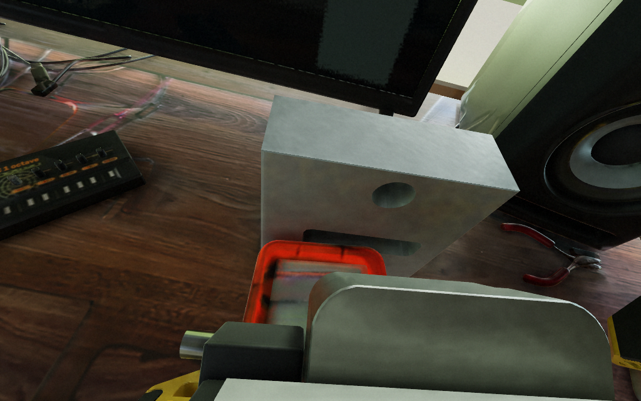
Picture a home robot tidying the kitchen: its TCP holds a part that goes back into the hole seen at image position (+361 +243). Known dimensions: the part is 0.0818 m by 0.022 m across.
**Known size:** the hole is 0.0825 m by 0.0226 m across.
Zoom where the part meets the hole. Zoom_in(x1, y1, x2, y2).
zoom_in(130, 80, 440, 390)
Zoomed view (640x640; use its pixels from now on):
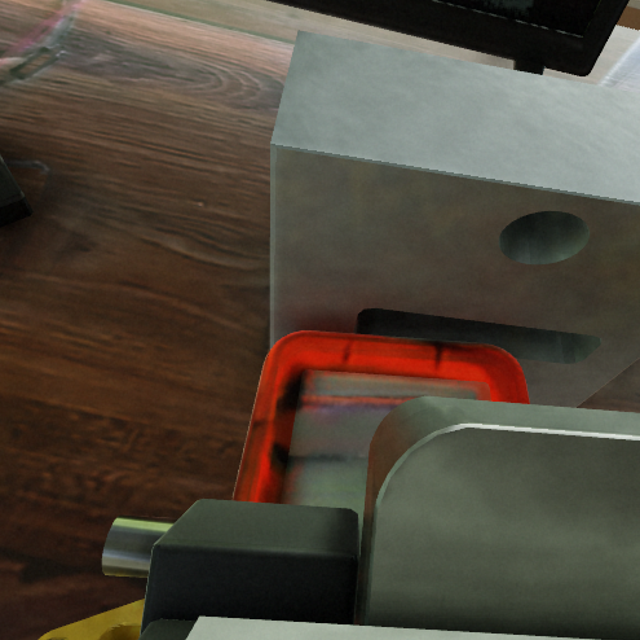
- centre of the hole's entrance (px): [477, 338]
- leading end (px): [395, 350]
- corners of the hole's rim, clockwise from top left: [360, 306], [608, 337], [577, 365], [351, 338]
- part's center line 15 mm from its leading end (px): [394, 389]
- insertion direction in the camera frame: [0.04, -0.81, 0.59]
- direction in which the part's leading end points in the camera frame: [0.02, -0.68, 0.73]
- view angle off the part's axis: 53.4 deg
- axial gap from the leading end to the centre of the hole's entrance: 5.0 mm
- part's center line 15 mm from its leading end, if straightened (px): [393, 394]
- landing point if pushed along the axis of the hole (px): [395, 337]

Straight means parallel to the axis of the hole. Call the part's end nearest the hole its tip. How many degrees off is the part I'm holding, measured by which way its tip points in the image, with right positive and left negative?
-1.7°

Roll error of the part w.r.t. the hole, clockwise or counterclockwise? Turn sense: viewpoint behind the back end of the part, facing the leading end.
counterclockwise

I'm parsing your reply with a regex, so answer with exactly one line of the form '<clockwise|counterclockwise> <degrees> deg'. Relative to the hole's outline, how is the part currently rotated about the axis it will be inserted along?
counterclockwise 5.6 deg

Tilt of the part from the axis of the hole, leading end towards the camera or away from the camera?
away

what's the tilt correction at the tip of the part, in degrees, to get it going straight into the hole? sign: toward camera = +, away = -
+10.9°

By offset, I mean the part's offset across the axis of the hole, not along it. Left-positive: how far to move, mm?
-27.4 mm
